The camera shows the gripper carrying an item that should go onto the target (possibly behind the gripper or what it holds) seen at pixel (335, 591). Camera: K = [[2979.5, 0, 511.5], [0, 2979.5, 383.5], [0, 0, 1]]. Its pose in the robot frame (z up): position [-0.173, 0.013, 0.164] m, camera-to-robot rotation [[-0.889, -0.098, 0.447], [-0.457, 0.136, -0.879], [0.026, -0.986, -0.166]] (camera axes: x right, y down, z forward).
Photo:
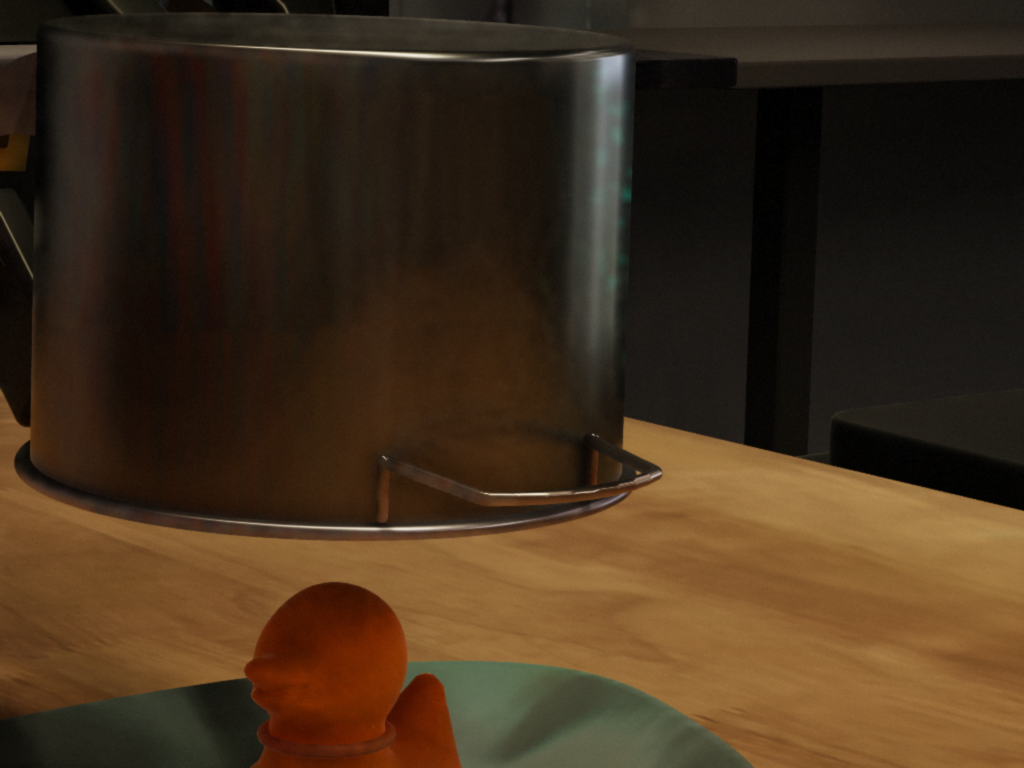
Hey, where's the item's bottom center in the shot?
[327, 472]

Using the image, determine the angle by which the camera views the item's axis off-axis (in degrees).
78 degrees

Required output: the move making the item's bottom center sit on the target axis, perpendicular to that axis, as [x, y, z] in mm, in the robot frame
[-2.3, 0.9, 0.0]

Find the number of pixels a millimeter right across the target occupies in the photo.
6.4

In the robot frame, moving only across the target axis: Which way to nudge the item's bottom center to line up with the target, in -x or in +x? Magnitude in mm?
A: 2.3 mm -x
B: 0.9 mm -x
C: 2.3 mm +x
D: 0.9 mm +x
A

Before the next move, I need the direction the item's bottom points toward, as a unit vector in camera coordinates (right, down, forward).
[-0.04, 0.98, 0.17]

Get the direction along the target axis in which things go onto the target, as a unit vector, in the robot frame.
[0.00, 0.00, -1.00]

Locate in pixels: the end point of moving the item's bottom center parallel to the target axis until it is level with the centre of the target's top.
[325, 588]

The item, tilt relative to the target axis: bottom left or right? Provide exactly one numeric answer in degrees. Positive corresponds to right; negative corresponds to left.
-1

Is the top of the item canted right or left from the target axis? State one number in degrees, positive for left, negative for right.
-1

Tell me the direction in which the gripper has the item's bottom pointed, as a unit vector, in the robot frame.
[0.01, 0.00, -1.00]

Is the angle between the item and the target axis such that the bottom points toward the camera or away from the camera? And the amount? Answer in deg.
0 degrees

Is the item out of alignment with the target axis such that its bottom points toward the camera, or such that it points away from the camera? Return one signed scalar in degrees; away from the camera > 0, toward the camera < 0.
0

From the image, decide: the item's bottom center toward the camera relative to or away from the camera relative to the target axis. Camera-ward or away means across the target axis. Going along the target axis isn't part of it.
Away
